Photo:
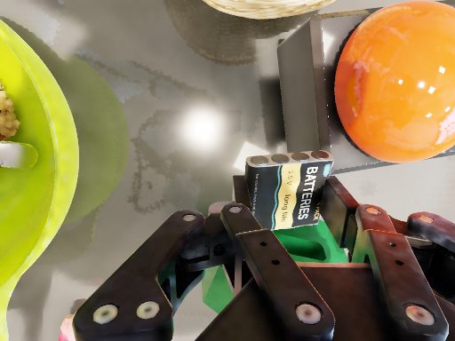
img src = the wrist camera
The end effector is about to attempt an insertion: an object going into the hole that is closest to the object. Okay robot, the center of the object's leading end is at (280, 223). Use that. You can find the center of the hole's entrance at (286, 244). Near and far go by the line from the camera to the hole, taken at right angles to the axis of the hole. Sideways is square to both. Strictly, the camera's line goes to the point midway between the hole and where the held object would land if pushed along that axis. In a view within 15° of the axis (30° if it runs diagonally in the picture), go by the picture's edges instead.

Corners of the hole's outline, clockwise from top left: (246, 226), (322, 243), (327, 261), (247, 245)
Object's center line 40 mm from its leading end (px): (289, 162)
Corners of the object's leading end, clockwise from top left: (239, 222), (312, 212), (321, 224), (245, 235)
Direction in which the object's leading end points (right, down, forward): [-0.03, 0.86, 0.51]
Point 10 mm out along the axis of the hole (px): (294, 232)
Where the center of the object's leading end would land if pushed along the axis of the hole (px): (275, 231)
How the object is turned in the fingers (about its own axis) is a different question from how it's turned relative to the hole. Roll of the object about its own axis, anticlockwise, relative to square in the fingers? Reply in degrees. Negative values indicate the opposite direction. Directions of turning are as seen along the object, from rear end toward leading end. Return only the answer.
+13
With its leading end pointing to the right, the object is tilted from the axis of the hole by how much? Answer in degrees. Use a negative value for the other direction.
+16
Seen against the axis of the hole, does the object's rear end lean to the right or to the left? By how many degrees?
Left, 16 degrees
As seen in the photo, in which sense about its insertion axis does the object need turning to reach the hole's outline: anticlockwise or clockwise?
clockwise
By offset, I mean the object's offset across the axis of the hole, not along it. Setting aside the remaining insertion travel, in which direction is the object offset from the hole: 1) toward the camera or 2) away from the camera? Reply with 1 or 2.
2
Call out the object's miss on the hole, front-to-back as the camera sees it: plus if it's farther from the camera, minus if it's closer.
+3.8 mm
